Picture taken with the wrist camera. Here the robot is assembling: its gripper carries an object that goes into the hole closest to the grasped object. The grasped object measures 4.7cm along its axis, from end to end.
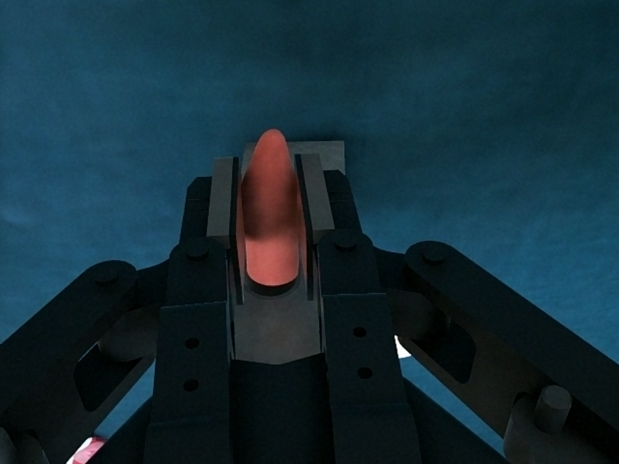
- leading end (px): [273, 267]
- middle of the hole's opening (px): [270, 273]
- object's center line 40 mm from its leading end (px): [269, 151]
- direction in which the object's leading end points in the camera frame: [-0.01, 0.79, 0.61]
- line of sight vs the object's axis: 48.9°
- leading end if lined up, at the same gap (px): [264, 237]
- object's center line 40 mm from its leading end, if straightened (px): [257, 173]
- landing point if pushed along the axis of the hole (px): [279, 302]
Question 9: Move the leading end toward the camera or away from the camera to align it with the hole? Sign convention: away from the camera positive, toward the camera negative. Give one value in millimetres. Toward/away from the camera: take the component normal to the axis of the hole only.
12
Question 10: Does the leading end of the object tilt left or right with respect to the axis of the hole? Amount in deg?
left, 5.8°
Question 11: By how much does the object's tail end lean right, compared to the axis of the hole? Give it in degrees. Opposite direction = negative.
5.8
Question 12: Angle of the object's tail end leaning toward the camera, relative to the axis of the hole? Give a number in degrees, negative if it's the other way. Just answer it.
-12.1
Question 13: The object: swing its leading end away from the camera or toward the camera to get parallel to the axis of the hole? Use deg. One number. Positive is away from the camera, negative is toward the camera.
12.1
